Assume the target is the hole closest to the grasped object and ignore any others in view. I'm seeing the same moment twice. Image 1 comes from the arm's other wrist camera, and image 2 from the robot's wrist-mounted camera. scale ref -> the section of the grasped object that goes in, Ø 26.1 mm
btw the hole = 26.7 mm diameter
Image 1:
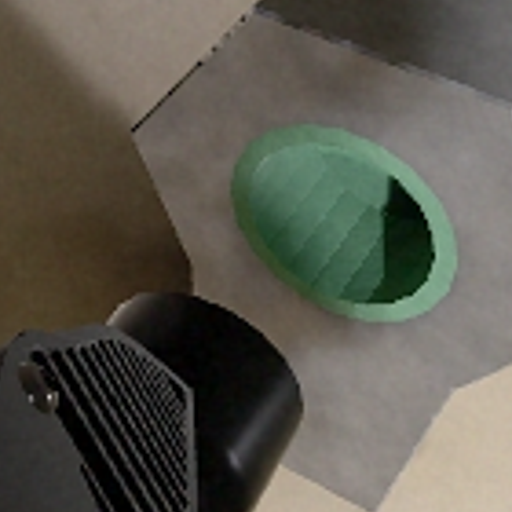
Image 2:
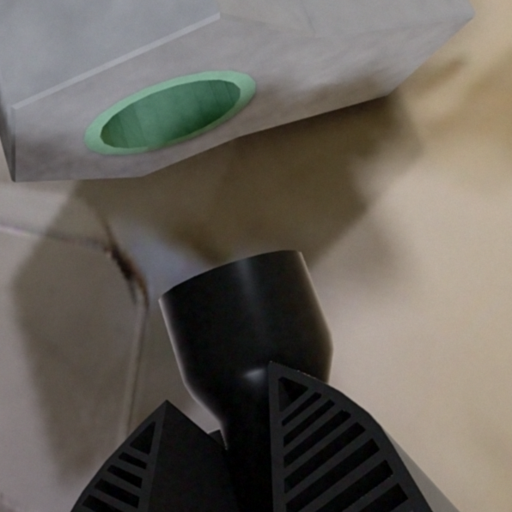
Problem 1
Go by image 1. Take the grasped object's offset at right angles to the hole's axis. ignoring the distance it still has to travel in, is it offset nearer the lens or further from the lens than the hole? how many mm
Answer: further from the lens, 2 mm

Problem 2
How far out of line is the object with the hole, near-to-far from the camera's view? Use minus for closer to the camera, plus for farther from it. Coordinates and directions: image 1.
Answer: +2 mm

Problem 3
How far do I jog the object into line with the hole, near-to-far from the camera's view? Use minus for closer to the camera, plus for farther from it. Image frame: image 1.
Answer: -2 mm

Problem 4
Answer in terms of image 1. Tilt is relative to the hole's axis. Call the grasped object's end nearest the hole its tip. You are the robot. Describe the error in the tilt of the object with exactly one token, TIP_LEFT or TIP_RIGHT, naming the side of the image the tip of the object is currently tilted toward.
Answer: TIP_LEFT

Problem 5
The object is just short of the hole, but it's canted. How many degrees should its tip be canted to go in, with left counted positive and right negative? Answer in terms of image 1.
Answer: -3°

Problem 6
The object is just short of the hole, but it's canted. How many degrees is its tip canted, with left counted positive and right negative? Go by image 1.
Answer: +3°

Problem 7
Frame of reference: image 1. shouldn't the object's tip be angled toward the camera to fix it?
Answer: yes

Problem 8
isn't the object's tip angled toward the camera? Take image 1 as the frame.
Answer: no

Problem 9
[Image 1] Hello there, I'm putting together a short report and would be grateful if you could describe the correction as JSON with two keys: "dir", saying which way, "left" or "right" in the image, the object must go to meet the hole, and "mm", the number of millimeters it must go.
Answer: {"dir": "right", "mm": 3}
